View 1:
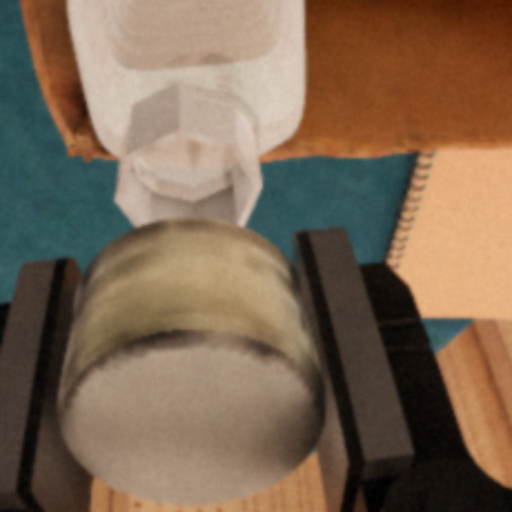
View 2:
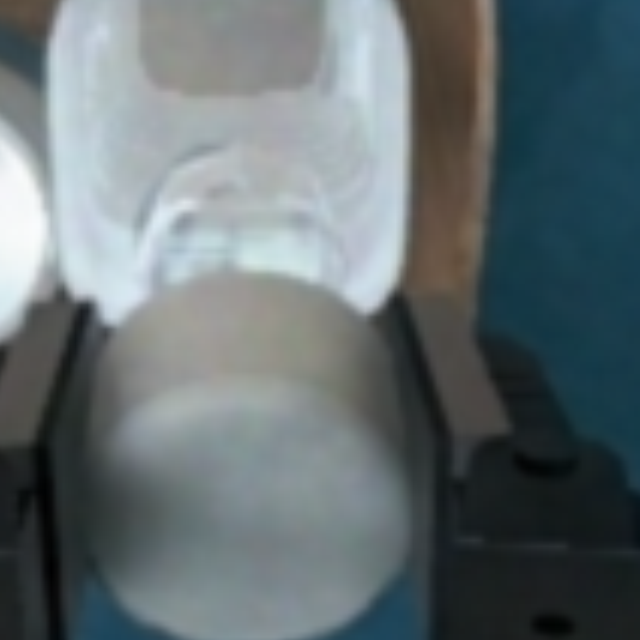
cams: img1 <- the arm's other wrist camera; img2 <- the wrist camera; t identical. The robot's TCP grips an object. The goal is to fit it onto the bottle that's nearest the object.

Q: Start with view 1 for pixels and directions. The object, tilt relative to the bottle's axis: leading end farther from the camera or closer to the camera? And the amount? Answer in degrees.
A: Farther, 10 deg

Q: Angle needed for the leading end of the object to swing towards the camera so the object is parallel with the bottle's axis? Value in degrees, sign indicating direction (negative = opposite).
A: 10

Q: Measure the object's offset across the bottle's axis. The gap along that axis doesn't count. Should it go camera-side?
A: No.

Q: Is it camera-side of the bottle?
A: Yes.

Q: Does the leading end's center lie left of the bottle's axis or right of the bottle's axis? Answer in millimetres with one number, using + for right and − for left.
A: -0.2
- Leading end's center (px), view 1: (190, 318)
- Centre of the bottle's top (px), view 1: (188, 192)
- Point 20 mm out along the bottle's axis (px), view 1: (190, 270)
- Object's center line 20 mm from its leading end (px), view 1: (192, 426)
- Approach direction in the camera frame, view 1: [-0.03, -0.74, 0.68]
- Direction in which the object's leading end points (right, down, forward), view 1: [-0.03, -0.61, 0.79]
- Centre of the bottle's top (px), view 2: (243, 280)
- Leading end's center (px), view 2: (245, 404)
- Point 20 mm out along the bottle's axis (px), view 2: (244, 340)
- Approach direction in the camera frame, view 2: [-0.02, -0.31, 0.95]
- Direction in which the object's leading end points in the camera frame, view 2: [-0.01, -0.46, 0.89]
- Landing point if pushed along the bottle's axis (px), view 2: (243, 298)
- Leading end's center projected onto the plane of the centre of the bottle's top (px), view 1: (186, 182)
